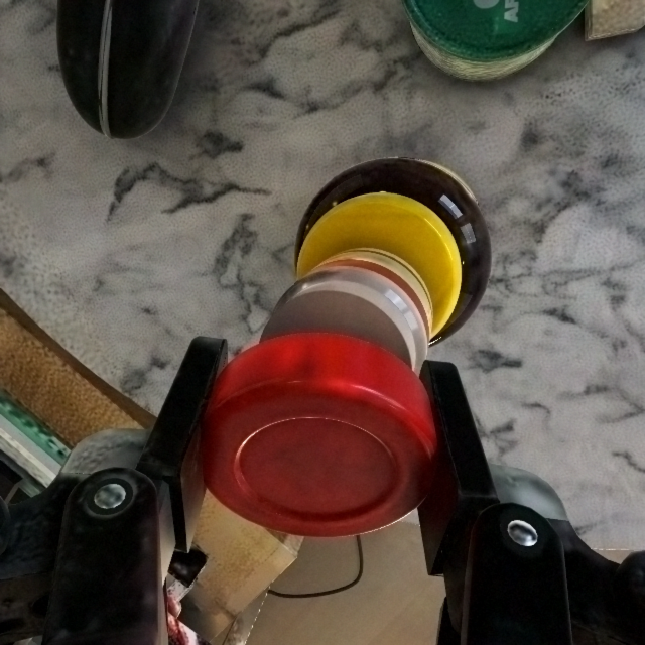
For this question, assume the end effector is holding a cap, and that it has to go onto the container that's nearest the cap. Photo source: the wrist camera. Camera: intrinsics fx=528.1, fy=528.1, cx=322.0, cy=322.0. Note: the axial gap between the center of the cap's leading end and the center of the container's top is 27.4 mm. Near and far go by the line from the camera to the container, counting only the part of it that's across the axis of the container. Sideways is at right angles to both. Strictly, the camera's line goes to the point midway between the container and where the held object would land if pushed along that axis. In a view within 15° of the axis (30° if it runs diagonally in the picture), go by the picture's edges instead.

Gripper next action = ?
Swing the cap's rear end 18° left and 14° to the near side, pivoting on its leading end. Shift the cap 3.3 mm left and 1.8 mm to the far side. Then push it straight on.
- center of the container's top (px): [331, 367]
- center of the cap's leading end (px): [319, 417]
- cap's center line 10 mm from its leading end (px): [316, 458]
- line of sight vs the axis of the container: 25°
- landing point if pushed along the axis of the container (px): [346, 368]
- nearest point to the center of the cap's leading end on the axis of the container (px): [301, 416]
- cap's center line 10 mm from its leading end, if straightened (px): [306, 442]
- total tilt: 23°
